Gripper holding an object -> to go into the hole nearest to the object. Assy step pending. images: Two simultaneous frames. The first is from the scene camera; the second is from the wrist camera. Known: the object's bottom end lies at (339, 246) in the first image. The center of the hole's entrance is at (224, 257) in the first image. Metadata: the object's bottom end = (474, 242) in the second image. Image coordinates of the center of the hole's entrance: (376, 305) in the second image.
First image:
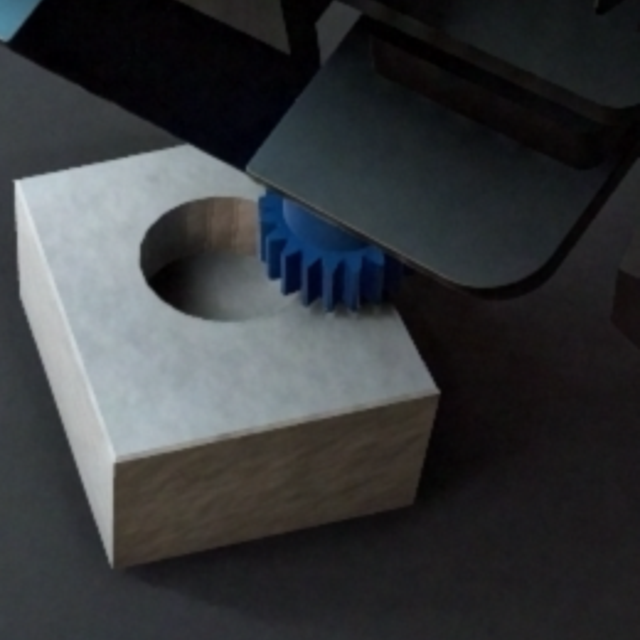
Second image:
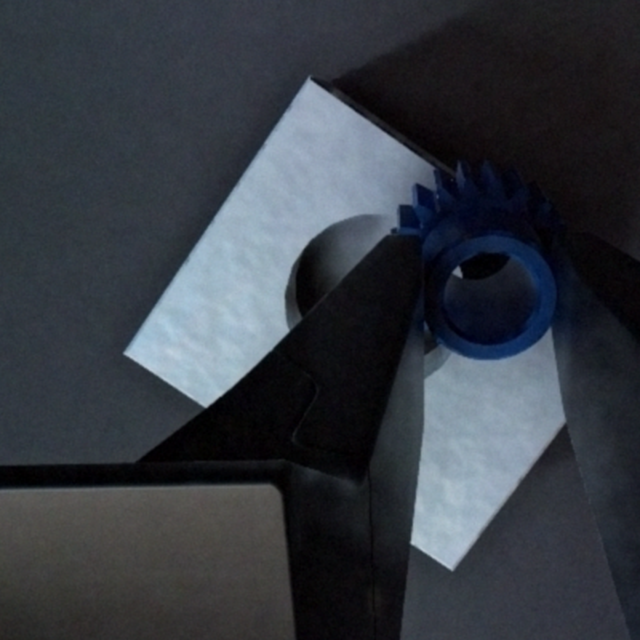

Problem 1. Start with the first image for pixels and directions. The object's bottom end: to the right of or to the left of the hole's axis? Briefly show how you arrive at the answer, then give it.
Leading end at (339, 246), hole at (224, 257)
Gap along the axis ≈ 3.6 mm
Pushed straight in, it lands at (336, 263)
Its miss has a component of 111.6 px to the right
Scale that way ≈ 7.01 px/mm
Offset = 111.6 / 7.01 = 15.9 mm
So: Right
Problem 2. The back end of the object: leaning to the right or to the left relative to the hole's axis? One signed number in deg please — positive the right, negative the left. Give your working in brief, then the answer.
Leading end at (339, 246)
10 mm back along its center line: (340, 206)
If it were straight, that would be at (346, 198)
The difference has a component of 5.7 px to the left
At about 7.42 px/mm, that's 5.7 / 7.42 = 0.8 mm
Its back end leans asin(0.8 / 10) = 5° that way, so its leading end points to the right
So: -5
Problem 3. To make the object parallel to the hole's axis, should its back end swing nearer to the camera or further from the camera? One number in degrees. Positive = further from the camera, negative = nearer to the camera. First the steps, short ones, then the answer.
Leading end at (339, 246)
10 mm back along its center line: (340, 206)
If it were straight, that would be at (346, 198)
The difference has a component of 8.2 px nearer to the camera
At about 5.16 px/mm, that's 8.2 / 5.16 = 1.6 mm
Its back end leans asin(1.6 / 10) = 9° that way, so its leading end points further from the camera
So: 9
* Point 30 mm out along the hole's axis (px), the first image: (237, 107)
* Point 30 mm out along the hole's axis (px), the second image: (366, 361)
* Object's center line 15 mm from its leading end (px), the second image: (485, 282)
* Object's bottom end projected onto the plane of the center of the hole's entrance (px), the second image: (473, 238)
